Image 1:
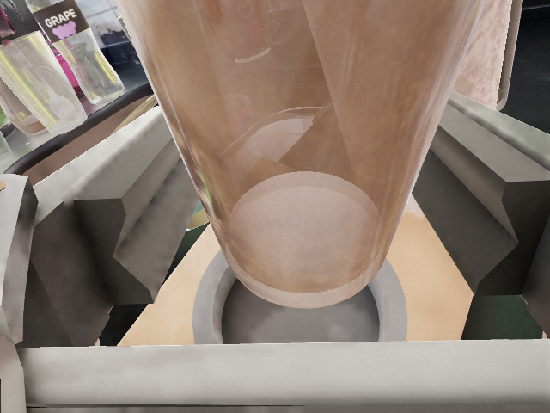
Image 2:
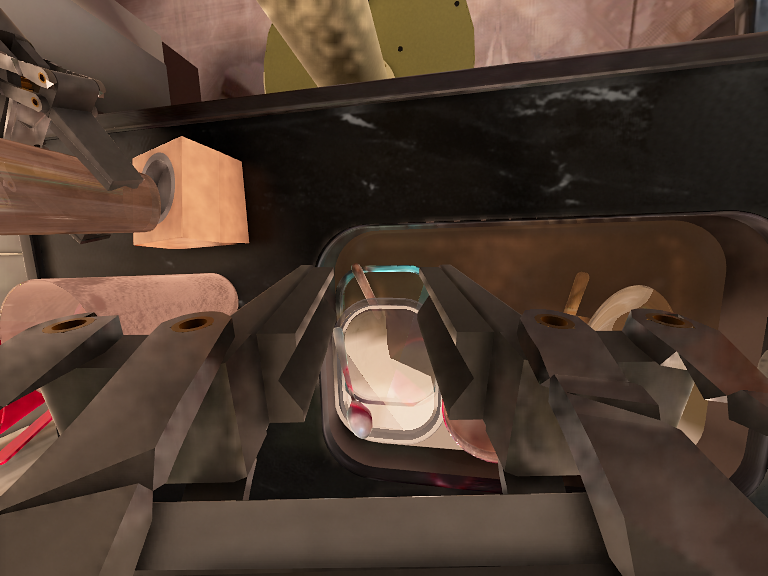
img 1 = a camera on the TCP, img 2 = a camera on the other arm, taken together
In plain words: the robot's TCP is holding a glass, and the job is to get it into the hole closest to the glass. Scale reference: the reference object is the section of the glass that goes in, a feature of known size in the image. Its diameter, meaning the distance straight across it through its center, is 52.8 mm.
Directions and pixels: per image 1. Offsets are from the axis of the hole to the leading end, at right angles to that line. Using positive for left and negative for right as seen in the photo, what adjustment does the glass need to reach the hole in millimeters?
+4.2 mm
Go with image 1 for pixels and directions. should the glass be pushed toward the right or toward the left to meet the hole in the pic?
toward the left
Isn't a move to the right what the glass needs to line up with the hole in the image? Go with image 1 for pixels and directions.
No
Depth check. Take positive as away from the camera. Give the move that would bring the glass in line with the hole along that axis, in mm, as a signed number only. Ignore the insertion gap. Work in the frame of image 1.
-17.9
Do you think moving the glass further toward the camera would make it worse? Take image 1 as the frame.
No
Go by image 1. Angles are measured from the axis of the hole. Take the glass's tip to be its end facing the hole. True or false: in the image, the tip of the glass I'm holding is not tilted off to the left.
False
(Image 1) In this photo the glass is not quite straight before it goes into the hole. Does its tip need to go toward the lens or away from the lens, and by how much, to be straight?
Away from the lens, 7.1°
